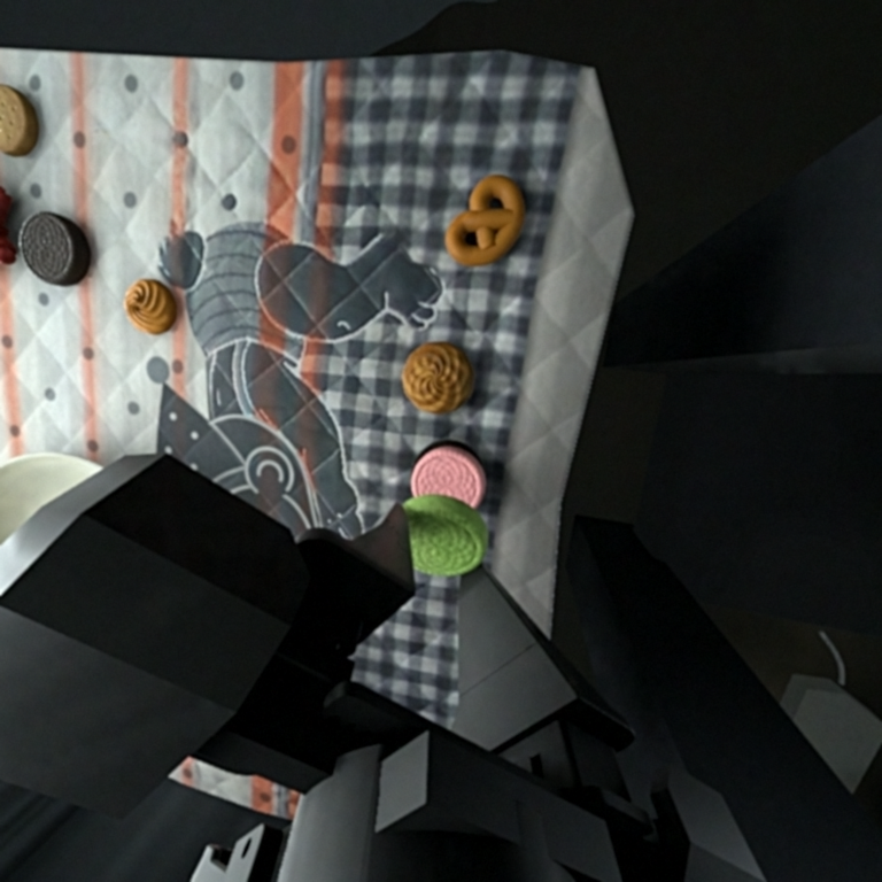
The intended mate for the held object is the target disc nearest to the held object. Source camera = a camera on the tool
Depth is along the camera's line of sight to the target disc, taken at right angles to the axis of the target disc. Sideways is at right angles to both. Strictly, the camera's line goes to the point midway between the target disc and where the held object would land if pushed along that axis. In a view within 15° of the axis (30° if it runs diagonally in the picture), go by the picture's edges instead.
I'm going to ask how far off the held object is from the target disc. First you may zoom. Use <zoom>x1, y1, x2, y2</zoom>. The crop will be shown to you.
<zoom>380, 400, 590, 610</zoom>
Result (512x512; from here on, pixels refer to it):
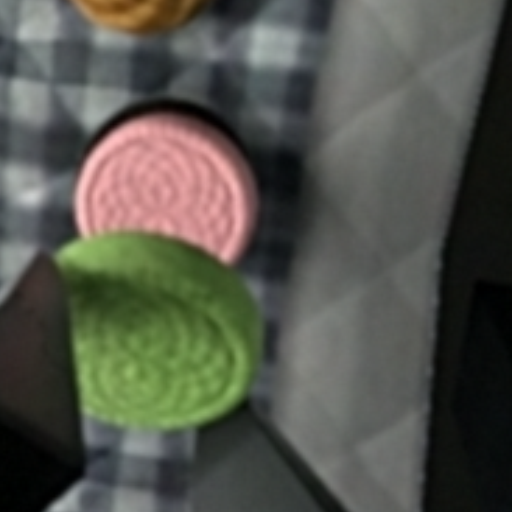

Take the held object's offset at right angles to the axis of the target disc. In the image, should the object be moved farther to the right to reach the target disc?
No

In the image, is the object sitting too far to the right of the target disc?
Yes

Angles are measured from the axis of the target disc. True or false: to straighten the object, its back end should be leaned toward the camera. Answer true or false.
true

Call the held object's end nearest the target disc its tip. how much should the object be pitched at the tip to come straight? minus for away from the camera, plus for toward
-22°

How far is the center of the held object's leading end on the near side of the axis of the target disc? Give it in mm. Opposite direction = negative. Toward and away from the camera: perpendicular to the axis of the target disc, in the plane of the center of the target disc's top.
-5.2

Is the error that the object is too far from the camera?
Yes

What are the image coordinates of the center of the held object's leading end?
(147, 313)

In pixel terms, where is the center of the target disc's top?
(162, 211)

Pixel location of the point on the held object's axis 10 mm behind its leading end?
(137, 357)

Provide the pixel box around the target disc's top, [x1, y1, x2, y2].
[77, 125, 249, 295]

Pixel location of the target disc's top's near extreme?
(202, 135)

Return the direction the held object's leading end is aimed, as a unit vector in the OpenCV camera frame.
[0.15, -0.56, 0.81]

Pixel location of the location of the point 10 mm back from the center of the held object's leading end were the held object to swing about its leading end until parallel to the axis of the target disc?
(136, 336)

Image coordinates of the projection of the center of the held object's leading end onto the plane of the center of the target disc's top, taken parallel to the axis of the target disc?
(179, 246)
